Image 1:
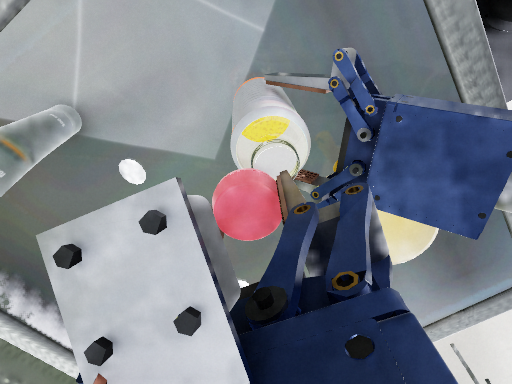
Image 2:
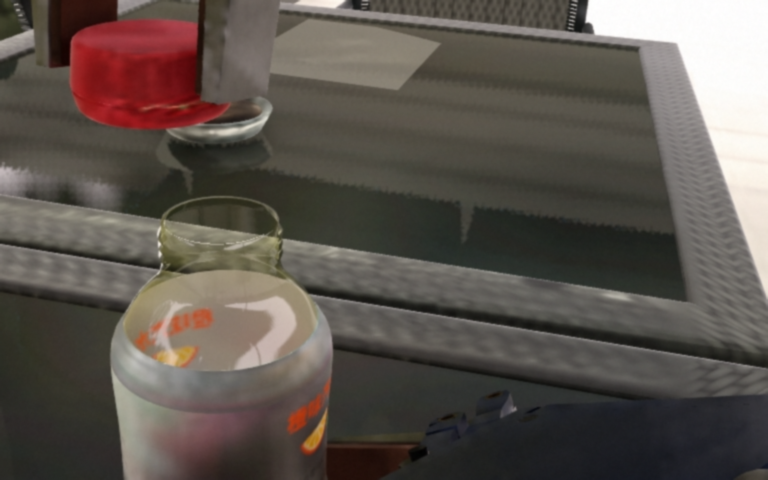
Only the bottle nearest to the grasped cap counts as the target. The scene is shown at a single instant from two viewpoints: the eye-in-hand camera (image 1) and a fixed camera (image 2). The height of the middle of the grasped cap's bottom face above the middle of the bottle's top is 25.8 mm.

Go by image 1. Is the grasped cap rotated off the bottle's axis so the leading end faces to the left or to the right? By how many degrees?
Left, 0.2 degrees
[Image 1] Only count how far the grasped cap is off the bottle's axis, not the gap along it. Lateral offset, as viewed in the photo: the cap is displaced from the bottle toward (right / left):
Left
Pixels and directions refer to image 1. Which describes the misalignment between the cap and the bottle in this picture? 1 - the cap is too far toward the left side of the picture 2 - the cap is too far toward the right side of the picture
1
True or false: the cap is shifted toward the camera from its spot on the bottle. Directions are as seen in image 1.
False
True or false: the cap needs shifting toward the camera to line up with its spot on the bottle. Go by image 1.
True
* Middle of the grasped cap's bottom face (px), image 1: [247, 196]
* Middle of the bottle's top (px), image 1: [276, 167]
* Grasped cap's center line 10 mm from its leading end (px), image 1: [248, 205]
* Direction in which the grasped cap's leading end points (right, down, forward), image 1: [-0.05, -0.49, 0.87]
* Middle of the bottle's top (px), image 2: [220, 219]
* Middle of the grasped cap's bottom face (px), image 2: [155, 106]
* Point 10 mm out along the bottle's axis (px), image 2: [219, 183]
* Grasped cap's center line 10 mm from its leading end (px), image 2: [153, 67]
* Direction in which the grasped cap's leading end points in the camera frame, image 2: [-0.06, 0.89, 0.45]
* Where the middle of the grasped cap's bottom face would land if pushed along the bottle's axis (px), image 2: [161, 200]
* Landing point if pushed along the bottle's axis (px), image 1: [246, 176]
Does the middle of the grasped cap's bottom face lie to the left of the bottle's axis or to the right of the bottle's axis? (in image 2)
Left
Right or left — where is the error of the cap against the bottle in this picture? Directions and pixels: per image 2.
Left
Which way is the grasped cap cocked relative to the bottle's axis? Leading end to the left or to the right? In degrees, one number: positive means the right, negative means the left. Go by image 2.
0.2
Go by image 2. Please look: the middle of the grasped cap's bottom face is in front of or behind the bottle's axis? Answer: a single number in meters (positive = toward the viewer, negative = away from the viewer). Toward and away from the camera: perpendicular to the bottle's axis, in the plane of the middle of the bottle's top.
-0.0133
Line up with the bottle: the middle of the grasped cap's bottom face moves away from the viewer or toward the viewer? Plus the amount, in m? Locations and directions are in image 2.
Toward, 0.0133 m
